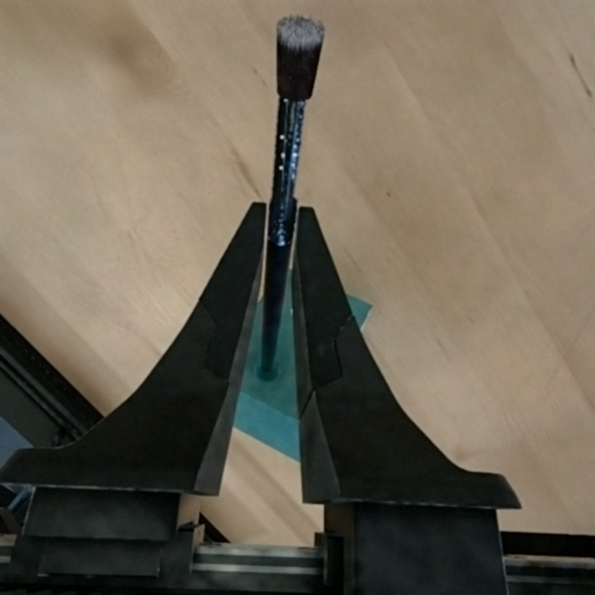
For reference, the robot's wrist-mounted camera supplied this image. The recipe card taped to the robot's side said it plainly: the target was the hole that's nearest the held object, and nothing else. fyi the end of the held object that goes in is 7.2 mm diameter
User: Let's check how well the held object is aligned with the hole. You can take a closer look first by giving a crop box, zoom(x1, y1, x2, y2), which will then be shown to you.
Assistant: zoom(230, 310, 330, 410)
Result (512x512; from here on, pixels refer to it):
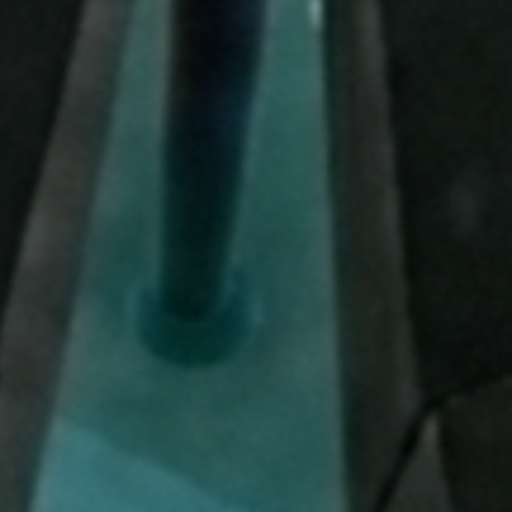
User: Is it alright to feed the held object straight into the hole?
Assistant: Yes. It's lined up and straight, so push it straight in.
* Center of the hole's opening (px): (194, 307)
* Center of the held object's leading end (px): (190, 296)
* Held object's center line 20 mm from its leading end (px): (202, 181)
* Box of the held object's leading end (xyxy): [152, 263, 228, 331]
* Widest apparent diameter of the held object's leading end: 76 px
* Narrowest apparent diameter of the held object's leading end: 68 px
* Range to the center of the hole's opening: 19.5 cm
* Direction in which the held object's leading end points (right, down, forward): [-0.10, 0.58, 0.81]
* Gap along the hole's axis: 3 mm
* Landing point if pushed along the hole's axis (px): (189, 310)
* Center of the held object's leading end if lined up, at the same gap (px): (195, 294)
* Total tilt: 1°
